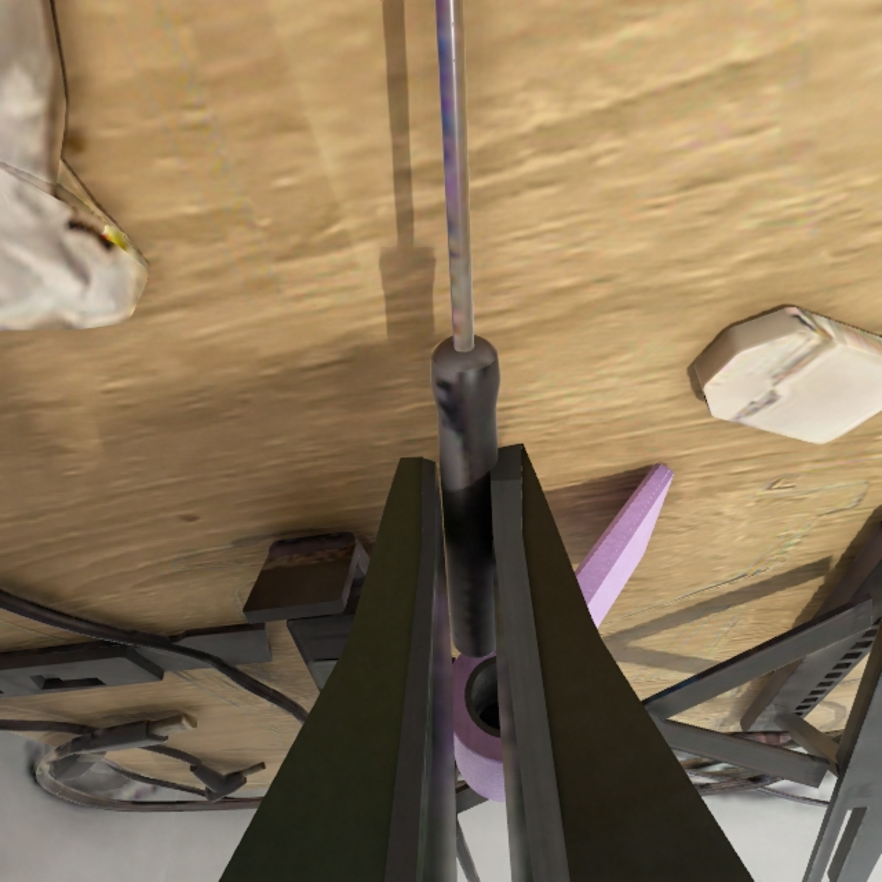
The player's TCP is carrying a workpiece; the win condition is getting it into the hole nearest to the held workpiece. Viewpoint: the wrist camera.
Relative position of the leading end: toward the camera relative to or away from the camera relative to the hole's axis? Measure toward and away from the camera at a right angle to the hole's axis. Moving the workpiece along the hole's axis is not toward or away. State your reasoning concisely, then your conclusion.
Leading end at (476, 638), hole at (505, 695)
Gap along the axis ≈ 14.6 mm
Pushed straight in, it lands at (478, 667)
Its miss has a component of 27.8 px away from the camera
Scale that way ≈ 5.59 px/mm
Offset = 27.8 / 5.59 = 5.0 mm
Final answer: away
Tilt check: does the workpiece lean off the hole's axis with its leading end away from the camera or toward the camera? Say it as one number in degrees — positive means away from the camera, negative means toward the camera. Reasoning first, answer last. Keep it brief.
If it were straight, the workpiece would be seen about 20° from end-on
It's seen about 33° from end-on
Its back end leans 33 - 20 = 13° away from the camera, so its leading end points toward the camera
Final answer: -13
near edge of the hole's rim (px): (506, 730)
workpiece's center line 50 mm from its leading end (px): (467, 402)
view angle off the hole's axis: 16 deg
